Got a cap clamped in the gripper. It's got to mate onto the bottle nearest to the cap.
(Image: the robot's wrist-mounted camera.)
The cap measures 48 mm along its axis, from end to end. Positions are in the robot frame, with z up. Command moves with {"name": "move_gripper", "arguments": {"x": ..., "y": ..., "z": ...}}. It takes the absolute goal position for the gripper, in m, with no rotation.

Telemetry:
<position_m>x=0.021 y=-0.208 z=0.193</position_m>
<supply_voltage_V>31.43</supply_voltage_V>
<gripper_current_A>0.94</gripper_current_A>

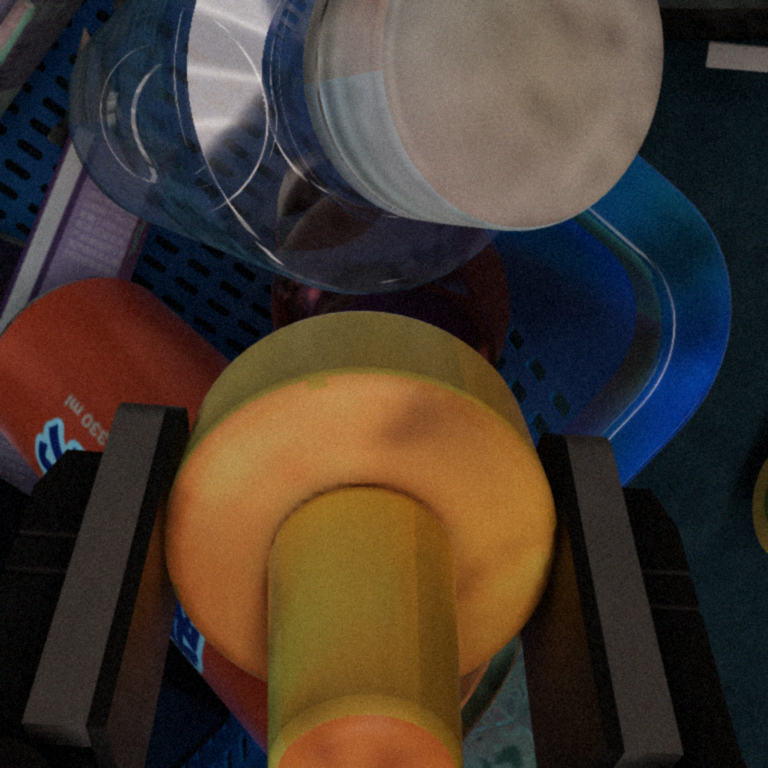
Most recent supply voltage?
31.43 V

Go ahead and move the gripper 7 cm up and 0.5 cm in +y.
{"name": "move_gripper", "arguments": {"x": 0.021, "y": -0.203, "z": 0.263}}
